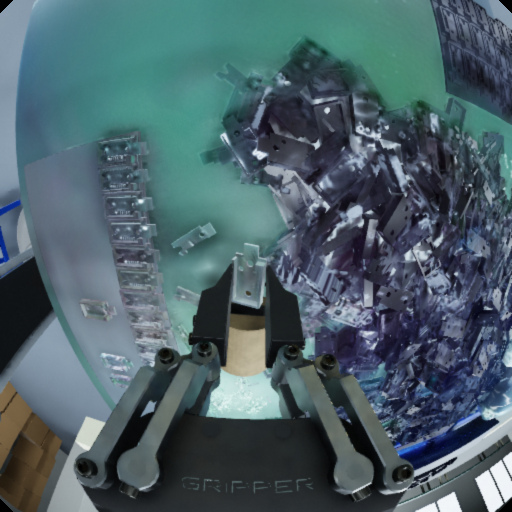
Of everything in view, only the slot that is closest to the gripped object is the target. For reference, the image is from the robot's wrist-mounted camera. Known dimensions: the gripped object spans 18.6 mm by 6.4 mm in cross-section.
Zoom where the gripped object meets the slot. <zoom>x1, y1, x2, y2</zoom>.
<zoom>200, 200, 330, 330</zoom>
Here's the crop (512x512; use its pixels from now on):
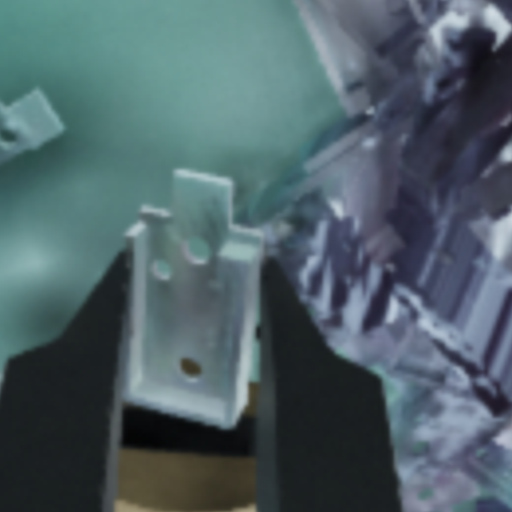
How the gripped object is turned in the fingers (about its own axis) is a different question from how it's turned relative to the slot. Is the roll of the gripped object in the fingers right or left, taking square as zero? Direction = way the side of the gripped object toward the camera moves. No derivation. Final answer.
Left
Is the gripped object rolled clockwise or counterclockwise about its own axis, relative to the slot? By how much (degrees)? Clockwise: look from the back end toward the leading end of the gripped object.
Clockwise, 19°
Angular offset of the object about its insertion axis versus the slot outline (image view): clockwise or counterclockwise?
clockwise
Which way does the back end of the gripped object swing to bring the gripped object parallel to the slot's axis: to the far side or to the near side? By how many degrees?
Far side, 2°
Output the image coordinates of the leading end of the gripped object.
(183, 404)
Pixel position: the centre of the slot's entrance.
(184, 431)
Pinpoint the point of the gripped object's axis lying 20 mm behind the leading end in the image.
(190, 294)
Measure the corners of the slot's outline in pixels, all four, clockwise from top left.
(117, 408), (252, 418), (254, 455), (111, 445)
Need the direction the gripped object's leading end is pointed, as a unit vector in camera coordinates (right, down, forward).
[-0.07, 0.90, 0.43]
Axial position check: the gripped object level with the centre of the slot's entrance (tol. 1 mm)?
No
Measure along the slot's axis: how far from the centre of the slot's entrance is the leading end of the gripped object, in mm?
6.0 mm
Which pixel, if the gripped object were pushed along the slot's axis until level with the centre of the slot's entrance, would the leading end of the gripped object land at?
(180, 434)
